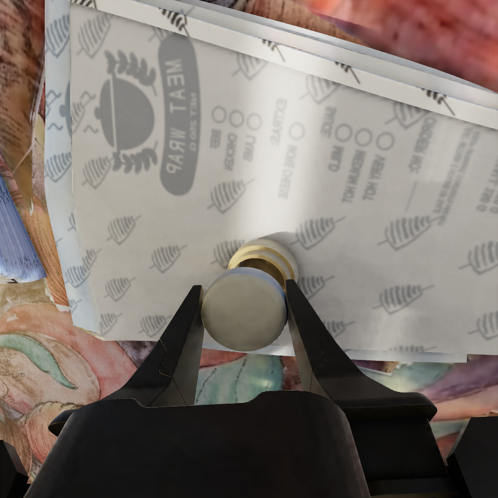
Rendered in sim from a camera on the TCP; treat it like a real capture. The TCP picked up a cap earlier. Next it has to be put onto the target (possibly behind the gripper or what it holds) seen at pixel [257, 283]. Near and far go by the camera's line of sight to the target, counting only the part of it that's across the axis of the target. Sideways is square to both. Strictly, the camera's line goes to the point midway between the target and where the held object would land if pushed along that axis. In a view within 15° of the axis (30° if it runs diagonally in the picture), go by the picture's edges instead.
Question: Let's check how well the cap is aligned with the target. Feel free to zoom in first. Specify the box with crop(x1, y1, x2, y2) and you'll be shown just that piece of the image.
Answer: crop(190, 210, 360, 380)
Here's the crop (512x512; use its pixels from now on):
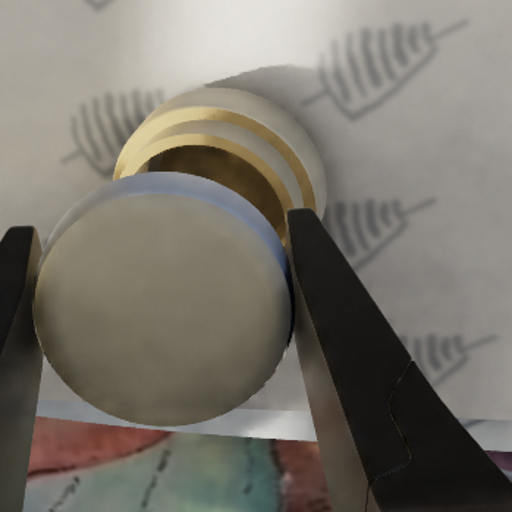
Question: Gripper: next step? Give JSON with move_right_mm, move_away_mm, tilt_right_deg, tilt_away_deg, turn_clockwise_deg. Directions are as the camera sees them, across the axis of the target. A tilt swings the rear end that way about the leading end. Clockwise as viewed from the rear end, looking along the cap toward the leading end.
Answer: {"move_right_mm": -0.1, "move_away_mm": 0.5, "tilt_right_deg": -10, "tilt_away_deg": 10, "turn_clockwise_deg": 0}
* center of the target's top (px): (202, 222)
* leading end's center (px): (165, 289)
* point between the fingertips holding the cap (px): (153, 237)
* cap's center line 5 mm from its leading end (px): (163, 304)
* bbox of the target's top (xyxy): [112, 133, 297, 306]
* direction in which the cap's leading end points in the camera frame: [0.05, -0.29, 0.96]
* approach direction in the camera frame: [0.27, -0.35, 0.90]
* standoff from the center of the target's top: 24.5 mm
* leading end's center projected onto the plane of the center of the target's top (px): (204, 220)
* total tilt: 14 degrees
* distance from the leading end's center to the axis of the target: 0.5 mm
